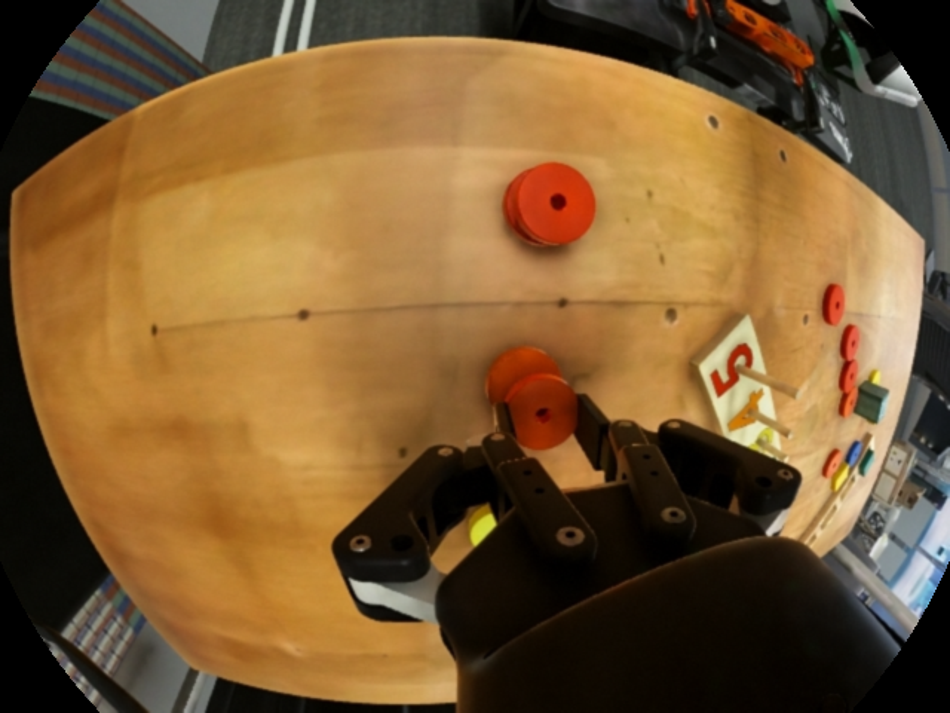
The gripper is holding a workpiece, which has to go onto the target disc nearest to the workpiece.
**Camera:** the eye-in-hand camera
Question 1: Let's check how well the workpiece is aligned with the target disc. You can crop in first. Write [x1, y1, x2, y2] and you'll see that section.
[440, 310, 640, 510]
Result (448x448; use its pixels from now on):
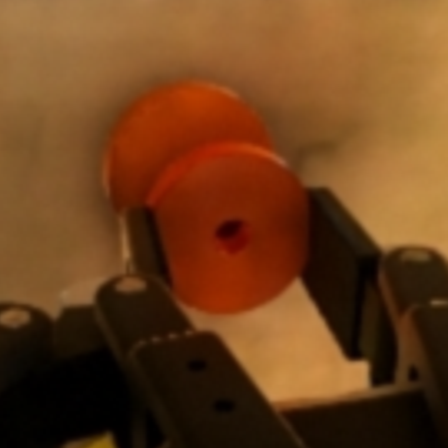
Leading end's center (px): (224, 222)
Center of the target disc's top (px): (194, 174)
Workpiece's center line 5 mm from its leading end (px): (229, 230)
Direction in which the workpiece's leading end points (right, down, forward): [-0.02, -0.20, 0.98]
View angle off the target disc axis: 25°
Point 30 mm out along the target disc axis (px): (236, 230)
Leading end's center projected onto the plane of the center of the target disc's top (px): (218, 213)
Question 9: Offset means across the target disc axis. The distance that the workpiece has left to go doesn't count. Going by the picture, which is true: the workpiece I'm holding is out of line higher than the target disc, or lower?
lower
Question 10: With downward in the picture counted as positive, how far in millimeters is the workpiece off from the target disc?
+9.5 mm
